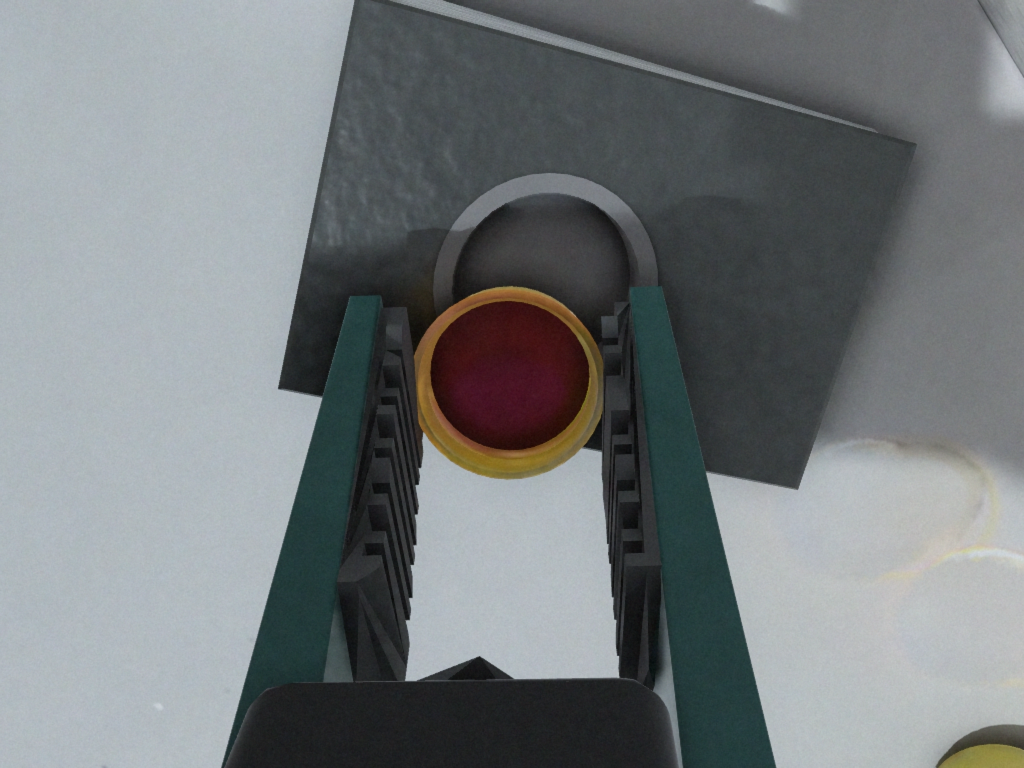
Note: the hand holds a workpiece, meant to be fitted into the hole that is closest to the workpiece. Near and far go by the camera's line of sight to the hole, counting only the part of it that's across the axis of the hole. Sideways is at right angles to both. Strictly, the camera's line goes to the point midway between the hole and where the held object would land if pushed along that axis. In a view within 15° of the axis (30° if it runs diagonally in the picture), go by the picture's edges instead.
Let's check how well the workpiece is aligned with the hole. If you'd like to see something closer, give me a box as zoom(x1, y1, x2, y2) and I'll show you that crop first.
zoom(240, 50, 800, 610)
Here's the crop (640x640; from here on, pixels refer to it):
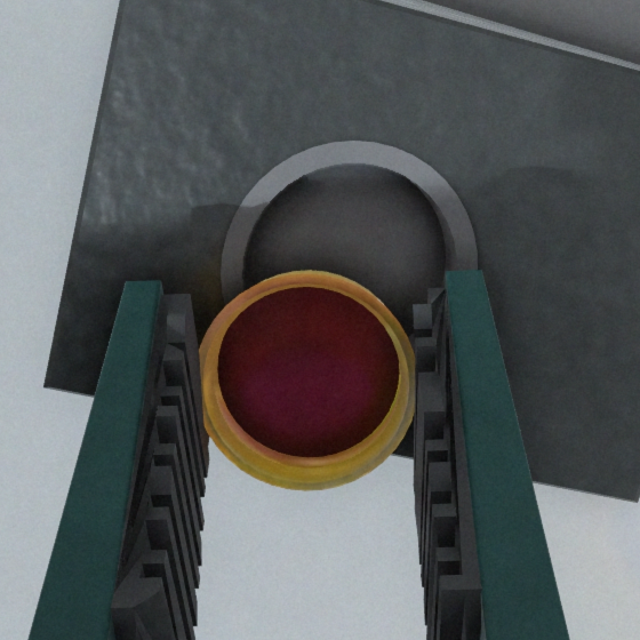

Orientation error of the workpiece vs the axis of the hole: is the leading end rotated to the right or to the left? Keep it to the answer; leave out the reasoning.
Right

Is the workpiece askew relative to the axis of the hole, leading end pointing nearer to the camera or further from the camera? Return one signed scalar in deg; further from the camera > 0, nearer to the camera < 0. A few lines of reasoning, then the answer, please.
Leading end at [309, 365]
10 mm back along its center line: [305, 385]
If it were straight, that would be at [319, 388]
The difference has a component of 9.8 px nearer to the camera
At about 7.9 px/mm, that's 9.8 / 7.9 = 1.2 mm
Its rear end leans asin(1.2 / 10) = 7° that way, so its leading end points further from the camera
Final answer: 7

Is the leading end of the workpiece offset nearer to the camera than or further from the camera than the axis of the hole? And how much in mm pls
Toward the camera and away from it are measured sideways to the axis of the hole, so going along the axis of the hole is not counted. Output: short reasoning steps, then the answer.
Leading end at [309, 365], hole at [350, 272]
Gap along the axis ≈ 4.0 mm
Pushed straight in, it lands at [305, 356]
Its miss has a component of 48.9 px further from the camera
Scale that way ≈ 7.39 px/mm
Offset = 48.9 / 7.39 = 6.6 mm
Final answer: 6.6 mm further
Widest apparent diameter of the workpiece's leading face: 195 px
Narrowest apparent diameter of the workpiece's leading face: 188 px
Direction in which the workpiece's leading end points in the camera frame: [0.04, -0.25, 0.97]
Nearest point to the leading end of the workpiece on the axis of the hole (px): [356, 279]
